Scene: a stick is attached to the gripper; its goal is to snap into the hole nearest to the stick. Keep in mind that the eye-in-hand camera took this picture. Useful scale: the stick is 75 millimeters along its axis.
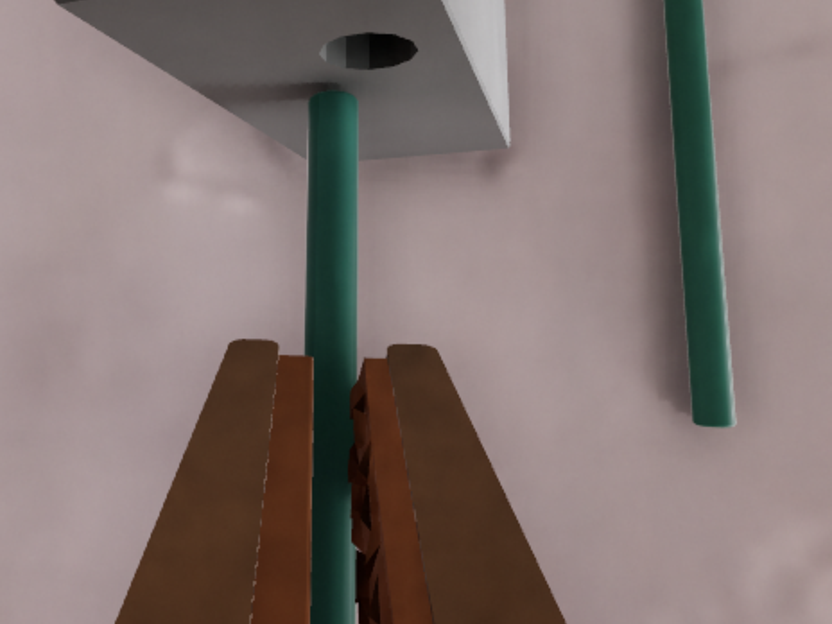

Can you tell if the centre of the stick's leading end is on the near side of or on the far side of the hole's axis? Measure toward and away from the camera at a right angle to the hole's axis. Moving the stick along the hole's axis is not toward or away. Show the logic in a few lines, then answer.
Leading end at (333, 98), hole at (368, 52)
Gap along the axis ≈ 1.1 mm
Pushed straight in, it lands at (333, 88)
Its miss has a component of 35.0 px to the far side
Scale that way ≈ 3.71 px/mm
Offset = 35.0 / 3.71 = 9.4 mm
So: Far side

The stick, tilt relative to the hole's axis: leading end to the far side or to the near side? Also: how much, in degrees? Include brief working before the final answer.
If it were straight, the stick would be seen about 72° from end-on
It's seen about 68° from end-on
Its rear end leans 72 - 68 = 4° to the near side, so its leading end points to the far side
So: Far side, 4 degrees

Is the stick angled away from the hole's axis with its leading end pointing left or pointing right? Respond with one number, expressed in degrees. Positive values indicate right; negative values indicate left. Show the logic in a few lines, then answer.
Leading end at (333, 98)
30 mm back along its center line: (329, 406)
If it were straight, that would be at (333, 405)
The difference has a component of 3.8 px left
At about 10.79 px/mm, that's 3.8 / 10.79 = 0.4 mm
Its rear end leans asin(0.4 / 30) = 1° that way, so its leading end points right
So: 1
